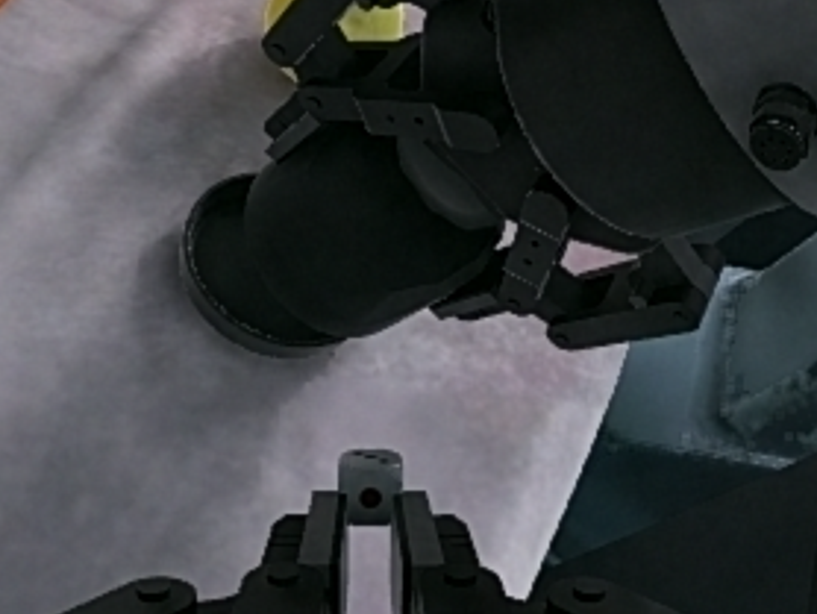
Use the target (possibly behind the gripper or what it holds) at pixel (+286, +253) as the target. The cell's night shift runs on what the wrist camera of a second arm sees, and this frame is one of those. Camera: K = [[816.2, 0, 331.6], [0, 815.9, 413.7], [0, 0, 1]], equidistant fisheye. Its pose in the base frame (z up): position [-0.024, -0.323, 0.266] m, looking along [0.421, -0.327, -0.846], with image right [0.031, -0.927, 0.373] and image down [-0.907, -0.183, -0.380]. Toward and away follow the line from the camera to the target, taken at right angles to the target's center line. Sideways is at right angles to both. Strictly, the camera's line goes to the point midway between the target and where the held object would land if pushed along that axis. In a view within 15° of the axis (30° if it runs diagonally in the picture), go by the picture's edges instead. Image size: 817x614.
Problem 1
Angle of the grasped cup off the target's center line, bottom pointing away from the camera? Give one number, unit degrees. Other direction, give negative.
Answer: 3
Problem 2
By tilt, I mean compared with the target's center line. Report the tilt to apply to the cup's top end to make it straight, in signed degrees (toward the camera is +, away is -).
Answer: -3°
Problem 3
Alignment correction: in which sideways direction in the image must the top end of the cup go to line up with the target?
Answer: Left
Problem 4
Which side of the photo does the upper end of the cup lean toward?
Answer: The right.
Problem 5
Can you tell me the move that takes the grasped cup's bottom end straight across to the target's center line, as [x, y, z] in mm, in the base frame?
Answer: [7.3, 10.9, 0.0]
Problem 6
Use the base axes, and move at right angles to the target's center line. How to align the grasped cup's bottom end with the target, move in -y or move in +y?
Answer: +y
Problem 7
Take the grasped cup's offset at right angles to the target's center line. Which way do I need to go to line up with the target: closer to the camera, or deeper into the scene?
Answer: Deeper into the scene.
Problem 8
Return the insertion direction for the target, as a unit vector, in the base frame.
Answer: [0.00, 0.00, -1.00]
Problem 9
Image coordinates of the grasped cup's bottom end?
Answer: (335, 240)
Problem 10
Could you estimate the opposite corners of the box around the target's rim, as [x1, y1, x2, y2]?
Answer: [190, 175, 376, 339]
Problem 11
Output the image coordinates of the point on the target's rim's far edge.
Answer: (326, 194)
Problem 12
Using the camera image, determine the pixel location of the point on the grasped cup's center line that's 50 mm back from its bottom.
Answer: (419, 184)
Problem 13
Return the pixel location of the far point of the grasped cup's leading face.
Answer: (375, 178)
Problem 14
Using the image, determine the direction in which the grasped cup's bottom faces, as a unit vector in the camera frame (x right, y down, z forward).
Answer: [-0.54, 0.20, 0.82]
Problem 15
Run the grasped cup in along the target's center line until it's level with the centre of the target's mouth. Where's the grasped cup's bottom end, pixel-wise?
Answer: (311, 275)
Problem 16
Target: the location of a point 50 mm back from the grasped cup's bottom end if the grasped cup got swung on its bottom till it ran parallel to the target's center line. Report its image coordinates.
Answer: (394, 156)
